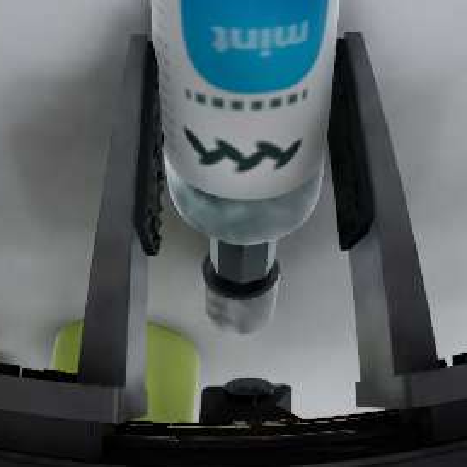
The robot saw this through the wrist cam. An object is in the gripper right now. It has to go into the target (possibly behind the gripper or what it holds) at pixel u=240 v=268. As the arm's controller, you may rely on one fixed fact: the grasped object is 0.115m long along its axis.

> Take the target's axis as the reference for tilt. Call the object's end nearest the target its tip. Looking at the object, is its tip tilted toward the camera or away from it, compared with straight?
toward

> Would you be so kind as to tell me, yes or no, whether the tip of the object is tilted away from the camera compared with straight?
No

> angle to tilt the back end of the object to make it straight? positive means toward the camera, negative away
+2°

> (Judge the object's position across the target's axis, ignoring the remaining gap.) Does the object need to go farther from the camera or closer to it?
Farther from the camera, by 1.9 mm.

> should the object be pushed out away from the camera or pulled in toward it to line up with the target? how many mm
pushed out away from the camera, 1.9 mm

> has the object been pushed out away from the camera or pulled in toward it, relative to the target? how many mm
pulled in toward the camera, 1.9 mm
